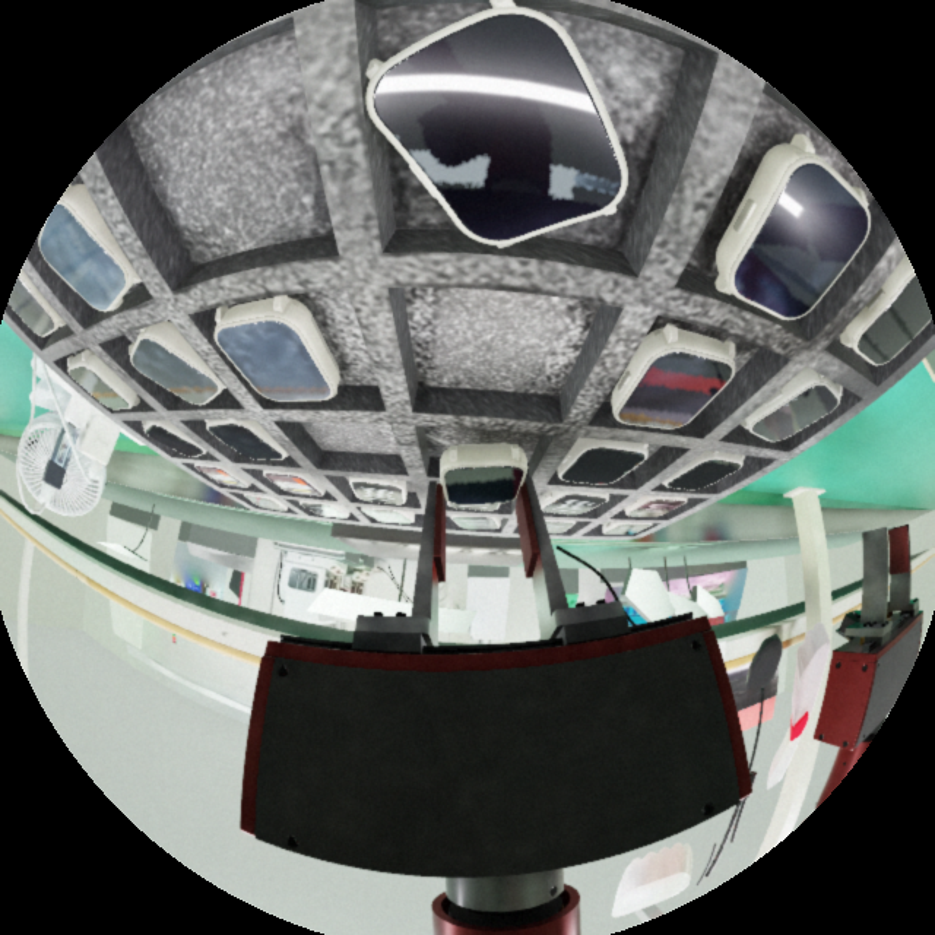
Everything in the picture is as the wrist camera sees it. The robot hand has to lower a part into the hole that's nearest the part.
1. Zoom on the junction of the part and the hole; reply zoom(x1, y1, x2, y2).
zoom(350, 340, 590, 580)
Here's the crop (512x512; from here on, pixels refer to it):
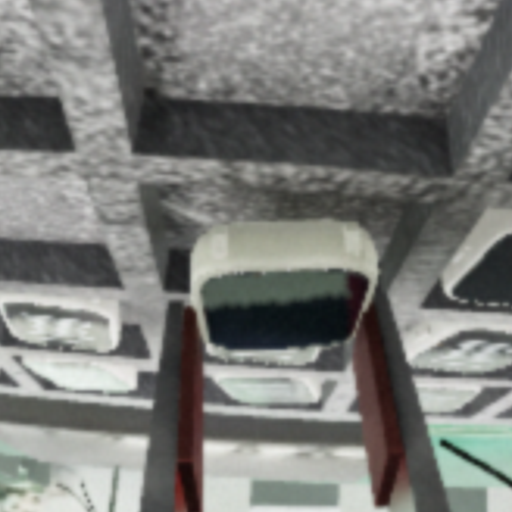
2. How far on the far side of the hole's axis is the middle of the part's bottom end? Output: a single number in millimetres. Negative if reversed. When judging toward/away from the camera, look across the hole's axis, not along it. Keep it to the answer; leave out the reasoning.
0.4
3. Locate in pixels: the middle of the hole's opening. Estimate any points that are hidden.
[278, 253]
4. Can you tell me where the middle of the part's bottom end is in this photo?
[280, 264]
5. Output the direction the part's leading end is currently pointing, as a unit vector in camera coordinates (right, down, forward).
[-0.03, -0.90, 0.44]
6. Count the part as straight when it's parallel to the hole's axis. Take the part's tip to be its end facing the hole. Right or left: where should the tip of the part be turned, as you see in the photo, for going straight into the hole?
right
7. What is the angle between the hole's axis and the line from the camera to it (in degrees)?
66
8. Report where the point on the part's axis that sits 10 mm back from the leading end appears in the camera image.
[282, 305]
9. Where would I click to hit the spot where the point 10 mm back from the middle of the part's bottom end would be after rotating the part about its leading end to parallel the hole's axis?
[278, 306]
